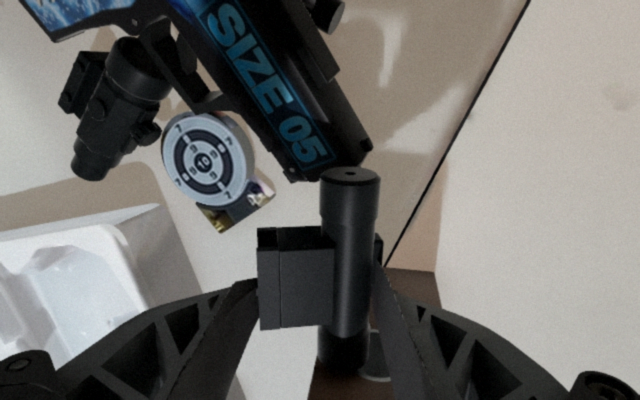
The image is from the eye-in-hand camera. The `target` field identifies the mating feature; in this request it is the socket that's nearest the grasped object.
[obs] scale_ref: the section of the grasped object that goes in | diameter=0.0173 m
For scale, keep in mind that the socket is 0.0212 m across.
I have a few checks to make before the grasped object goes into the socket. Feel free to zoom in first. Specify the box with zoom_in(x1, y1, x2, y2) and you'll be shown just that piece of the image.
zoom_in(190, 100, 490, 400)
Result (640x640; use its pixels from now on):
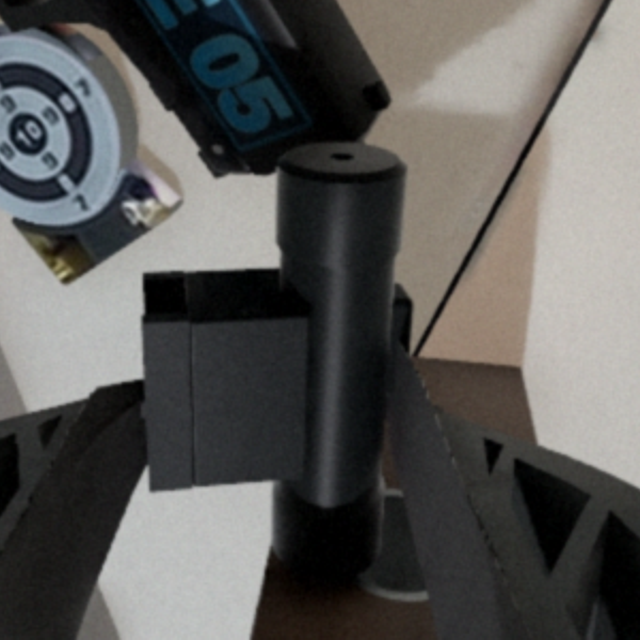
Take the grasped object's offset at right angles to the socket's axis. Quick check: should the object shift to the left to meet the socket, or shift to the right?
It should shift to the right.
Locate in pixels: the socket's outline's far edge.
(399, 495)
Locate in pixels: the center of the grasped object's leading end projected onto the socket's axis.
(399, 533)
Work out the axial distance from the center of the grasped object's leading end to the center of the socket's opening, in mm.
1.4 mm
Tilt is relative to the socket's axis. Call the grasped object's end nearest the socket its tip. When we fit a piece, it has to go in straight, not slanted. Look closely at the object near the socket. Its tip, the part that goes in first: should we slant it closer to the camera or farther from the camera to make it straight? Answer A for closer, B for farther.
B
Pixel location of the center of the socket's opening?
(398, 540)
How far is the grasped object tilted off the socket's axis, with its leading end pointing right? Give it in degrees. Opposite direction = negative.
0
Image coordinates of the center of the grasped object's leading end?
(325, 544)
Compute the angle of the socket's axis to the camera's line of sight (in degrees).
47°
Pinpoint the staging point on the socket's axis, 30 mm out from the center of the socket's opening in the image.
(413, 383)
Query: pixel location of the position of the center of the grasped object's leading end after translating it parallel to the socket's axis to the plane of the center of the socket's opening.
(325, 550)
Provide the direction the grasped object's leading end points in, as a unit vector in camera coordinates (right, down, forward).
[-0.01, 0.94, 0.34]
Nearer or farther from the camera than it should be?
nearer
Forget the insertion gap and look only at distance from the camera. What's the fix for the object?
Move it away from the camera.
